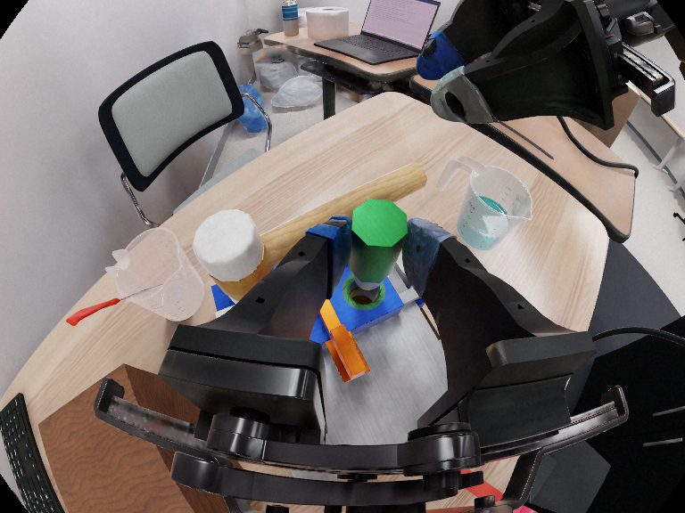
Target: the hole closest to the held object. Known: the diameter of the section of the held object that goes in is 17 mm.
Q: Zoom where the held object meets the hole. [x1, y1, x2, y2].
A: [310, 190, 450, 330]
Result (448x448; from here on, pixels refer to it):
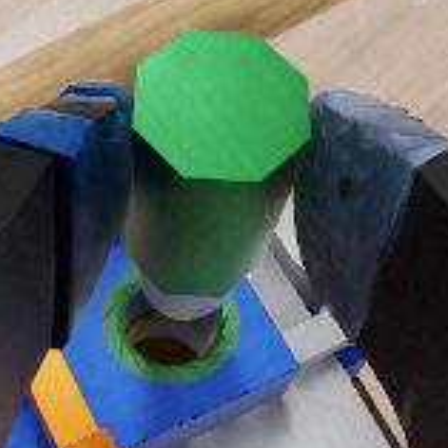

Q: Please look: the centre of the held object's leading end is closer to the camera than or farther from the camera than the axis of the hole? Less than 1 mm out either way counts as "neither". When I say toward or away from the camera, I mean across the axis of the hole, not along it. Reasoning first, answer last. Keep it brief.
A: Bottom at (183, 284), hole at (171, 319)
Gap along the axis ≈ 9.8 mm
Pushed straight in, it lands at (179, 306)
Its miss has a component of 14.4 px farther from the camera
Scale that way ≈ 4.62 px/mm
Offset = 14.4 / 4.62 = 3.1 mm
Answer: Farther

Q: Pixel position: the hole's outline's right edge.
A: (221, 328)

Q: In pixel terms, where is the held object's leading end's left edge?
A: (144, 277)

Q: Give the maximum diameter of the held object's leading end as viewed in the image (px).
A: 81 px

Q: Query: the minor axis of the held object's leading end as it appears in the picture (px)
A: 74 px

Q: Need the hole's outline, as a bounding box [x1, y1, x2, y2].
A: [120, 274, 221, 366]

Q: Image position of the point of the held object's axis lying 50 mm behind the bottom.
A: (211, 154)

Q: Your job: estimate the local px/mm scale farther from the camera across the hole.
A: 4.7

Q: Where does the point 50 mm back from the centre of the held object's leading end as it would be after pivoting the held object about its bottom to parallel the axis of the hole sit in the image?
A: (212, 124)
